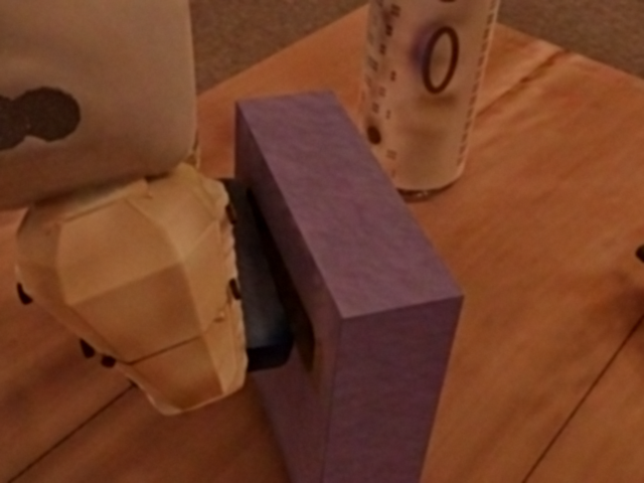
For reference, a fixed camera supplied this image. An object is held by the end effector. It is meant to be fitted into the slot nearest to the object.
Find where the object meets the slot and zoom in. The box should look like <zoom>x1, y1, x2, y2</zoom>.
<zoom>40, 30, 430, 420</zoom>
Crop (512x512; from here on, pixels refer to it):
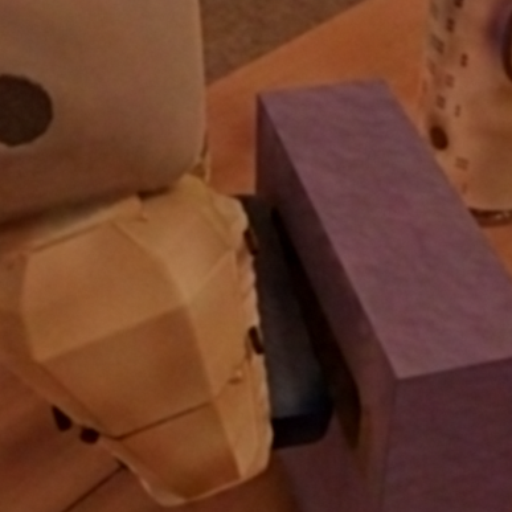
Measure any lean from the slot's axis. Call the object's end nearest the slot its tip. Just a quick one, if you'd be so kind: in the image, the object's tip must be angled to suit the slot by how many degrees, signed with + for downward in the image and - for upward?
-3.1°
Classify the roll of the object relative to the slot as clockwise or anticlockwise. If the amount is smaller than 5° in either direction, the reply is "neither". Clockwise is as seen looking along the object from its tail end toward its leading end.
Clockwise
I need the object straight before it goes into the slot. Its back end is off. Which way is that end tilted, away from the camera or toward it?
Toward the camera.
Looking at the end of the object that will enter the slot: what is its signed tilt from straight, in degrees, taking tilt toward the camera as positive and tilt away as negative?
-3.3°
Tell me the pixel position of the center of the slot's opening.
(311, 320)
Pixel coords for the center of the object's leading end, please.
(295, 310)
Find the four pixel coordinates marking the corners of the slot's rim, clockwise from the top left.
(271, 197), (362, 399), (356, 461), (270, 257)
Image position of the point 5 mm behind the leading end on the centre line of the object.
(278, 312)
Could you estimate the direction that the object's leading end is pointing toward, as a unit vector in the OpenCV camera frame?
[0.93, -0.10, 0.34]
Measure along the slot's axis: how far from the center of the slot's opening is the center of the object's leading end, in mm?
3.3 mm
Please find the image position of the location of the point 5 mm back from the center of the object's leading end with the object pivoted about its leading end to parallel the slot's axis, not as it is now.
(278, 313)
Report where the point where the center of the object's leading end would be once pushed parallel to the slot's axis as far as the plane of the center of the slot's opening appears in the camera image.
(307, 308)
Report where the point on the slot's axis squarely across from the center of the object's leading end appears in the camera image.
(299, 322)
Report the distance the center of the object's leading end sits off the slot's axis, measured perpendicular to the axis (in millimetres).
4.1 mm
